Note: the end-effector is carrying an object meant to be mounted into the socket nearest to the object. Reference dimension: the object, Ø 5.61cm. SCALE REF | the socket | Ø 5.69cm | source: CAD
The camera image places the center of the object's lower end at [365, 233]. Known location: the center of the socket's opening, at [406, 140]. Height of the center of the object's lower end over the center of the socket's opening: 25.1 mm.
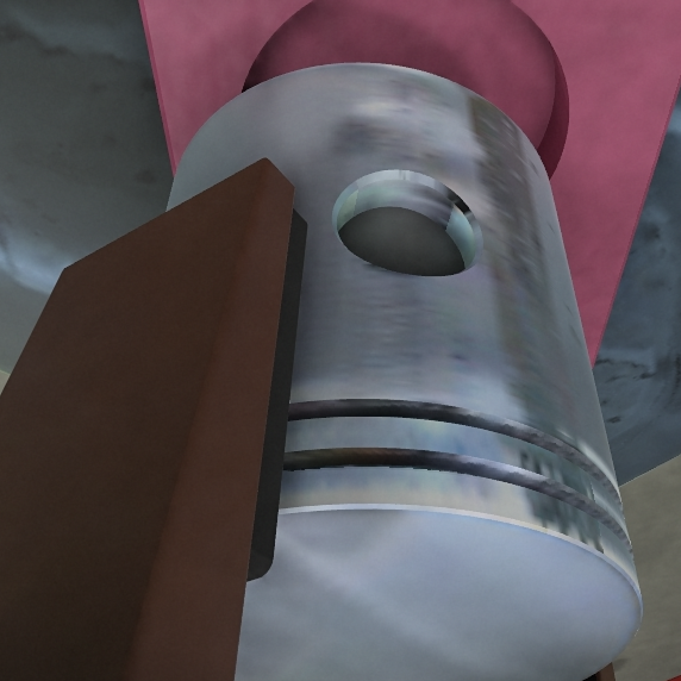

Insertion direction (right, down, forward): [-0.13, -0.72, 0.68]
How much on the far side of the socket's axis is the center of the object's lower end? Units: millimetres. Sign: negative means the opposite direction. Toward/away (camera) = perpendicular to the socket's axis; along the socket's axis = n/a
-1.6
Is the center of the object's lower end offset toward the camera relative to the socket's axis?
Yes
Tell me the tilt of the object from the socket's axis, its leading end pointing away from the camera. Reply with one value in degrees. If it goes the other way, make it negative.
-2
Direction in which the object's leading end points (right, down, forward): [-0.05, -0.76, 0.65]
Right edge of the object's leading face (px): [553, 215]
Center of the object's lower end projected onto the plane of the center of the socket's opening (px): [353, 140]
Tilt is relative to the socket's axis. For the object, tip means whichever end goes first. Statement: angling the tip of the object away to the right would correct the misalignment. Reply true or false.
false
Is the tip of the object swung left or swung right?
It's swung right.
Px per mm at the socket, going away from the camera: 5.0
